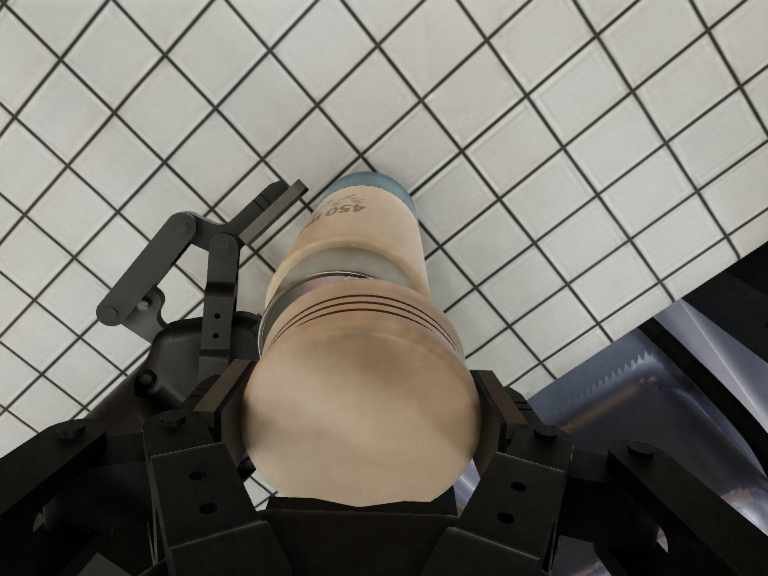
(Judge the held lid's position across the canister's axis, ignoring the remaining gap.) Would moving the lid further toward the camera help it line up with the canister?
Yes
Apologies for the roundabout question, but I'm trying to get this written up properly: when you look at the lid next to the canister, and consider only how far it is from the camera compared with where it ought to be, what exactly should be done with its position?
Move it closer to the camera
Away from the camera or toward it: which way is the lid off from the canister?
away
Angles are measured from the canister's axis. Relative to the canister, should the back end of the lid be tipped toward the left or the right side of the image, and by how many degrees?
Toward the left side, 2 degrees
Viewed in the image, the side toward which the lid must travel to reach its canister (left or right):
Left
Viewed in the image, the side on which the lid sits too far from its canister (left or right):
Right
